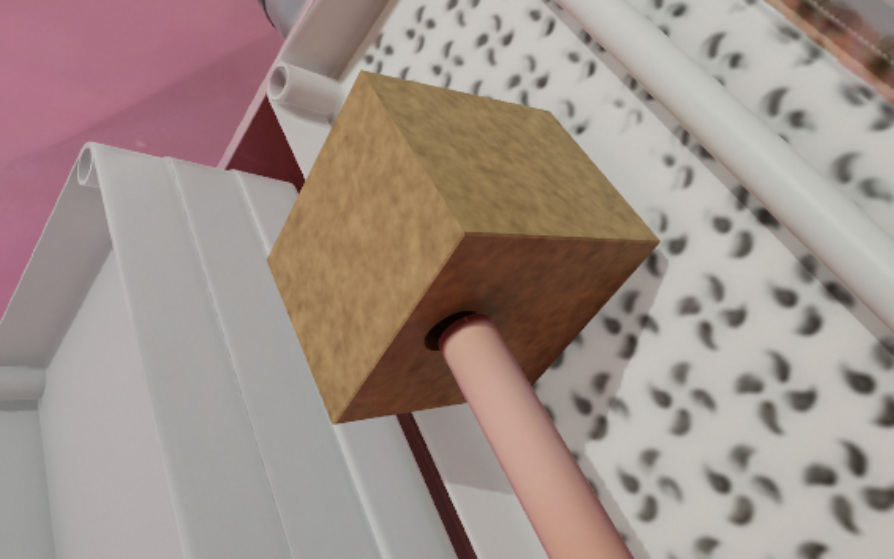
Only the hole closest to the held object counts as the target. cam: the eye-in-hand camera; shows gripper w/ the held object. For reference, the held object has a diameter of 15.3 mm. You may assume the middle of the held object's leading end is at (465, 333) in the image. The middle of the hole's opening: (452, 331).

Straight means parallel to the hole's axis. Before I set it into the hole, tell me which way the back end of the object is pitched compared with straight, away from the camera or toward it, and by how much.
Toward the camera by 4°

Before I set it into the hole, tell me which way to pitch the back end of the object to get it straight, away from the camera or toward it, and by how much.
Away from the camera by 4°

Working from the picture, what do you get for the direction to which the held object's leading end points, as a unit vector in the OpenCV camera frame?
[-0.42, -0.67, 0.62]

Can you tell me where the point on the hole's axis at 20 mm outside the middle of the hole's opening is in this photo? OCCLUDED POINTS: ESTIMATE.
(488, 395)

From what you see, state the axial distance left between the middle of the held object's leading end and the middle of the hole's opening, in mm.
2.6 mm

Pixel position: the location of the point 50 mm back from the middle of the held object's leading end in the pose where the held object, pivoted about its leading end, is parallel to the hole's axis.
(568, 513)

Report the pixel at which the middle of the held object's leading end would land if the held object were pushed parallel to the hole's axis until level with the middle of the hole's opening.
(461, 326)
